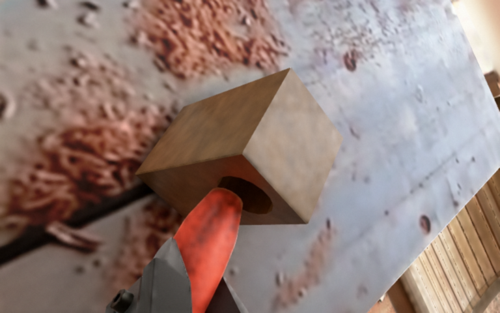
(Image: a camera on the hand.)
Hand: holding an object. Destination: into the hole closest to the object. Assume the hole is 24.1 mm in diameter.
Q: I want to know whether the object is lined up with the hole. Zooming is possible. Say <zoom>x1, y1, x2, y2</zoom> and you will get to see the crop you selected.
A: <zoom>160, 120, 320, 280</zoom>
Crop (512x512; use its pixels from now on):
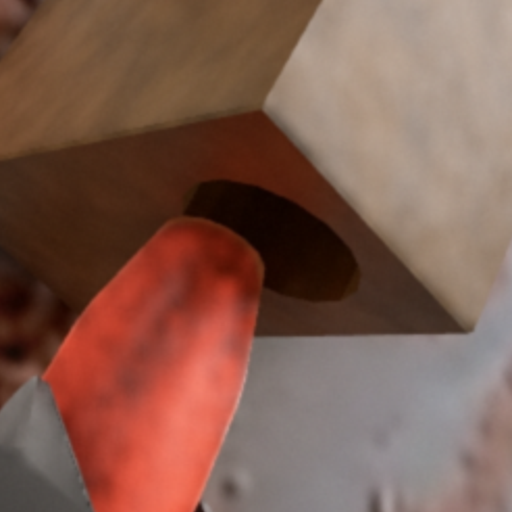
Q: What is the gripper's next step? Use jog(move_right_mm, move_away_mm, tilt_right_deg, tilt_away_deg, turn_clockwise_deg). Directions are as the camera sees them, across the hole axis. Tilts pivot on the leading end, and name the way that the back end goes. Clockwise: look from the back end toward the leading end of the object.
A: jog(5.7, -1.7, -2, 4, 0)
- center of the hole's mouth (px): x=269, y=243
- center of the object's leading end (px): x=212, y=252
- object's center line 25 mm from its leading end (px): x=124, y=427
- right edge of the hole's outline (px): x=357, y=291
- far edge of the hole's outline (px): x=248, y=280
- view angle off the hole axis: 63°
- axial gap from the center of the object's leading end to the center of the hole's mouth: 4.1 mm
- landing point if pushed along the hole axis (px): x=226, y=226
